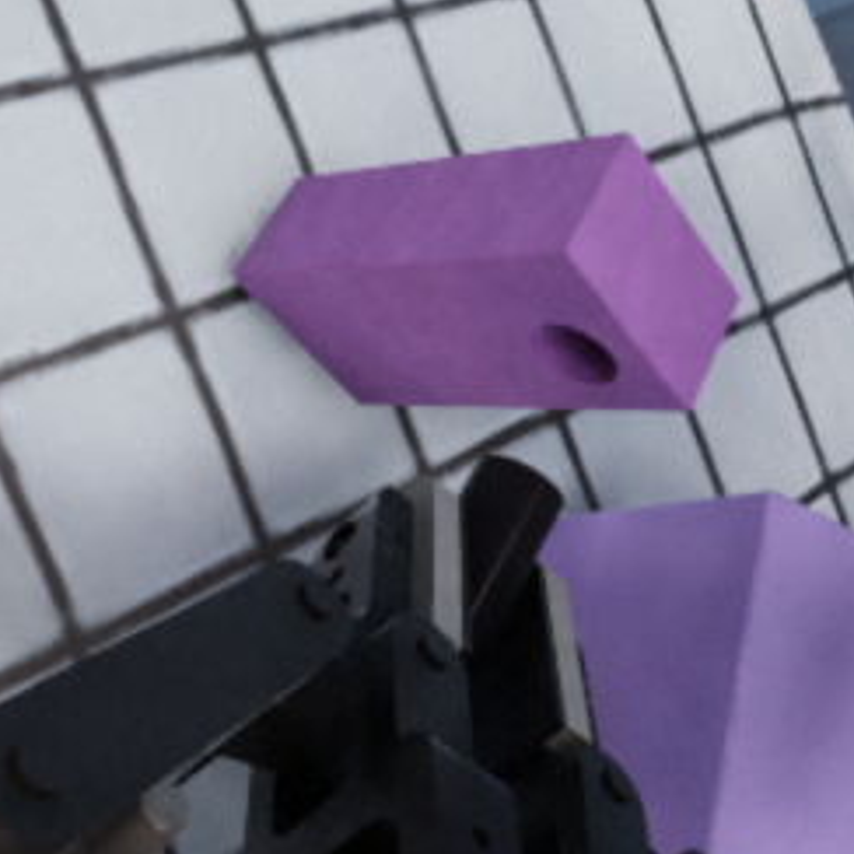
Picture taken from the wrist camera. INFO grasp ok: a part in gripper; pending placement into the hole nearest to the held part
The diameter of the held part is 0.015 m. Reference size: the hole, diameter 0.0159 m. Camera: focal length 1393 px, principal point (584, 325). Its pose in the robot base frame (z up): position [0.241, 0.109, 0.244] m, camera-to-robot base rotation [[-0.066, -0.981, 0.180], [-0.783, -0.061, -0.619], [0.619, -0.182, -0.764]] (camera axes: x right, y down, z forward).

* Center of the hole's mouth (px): (572, 354)
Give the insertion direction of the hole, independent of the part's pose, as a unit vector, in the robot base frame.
[0.82, -0.57, 0.00]
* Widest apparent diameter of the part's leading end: 99 px
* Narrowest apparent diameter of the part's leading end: 38 px
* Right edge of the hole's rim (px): (616, 376)
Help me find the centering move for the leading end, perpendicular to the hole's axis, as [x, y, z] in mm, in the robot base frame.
[-0.4, -0.5, -4.7]
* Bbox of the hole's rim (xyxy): [528, 323, 617, 384]
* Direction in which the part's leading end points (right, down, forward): [0.41, -0.77, 0.49]
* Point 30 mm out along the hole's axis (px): (495, 508)
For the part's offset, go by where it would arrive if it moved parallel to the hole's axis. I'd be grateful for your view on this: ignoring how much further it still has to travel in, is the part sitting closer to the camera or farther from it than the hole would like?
closer
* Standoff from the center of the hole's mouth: 26 mm
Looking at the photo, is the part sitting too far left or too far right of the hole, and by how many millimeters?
Too far right, 2 mm
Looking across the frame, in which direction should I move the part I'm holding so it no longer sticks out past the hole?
To the left.
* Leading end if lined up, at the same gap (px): (505, 487)
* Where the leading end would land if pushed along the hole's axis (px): (587, 347)
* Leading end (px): (520, 482)
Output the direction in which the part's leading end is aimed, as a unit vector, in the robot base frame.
[0.81, -0.58, 0.02]
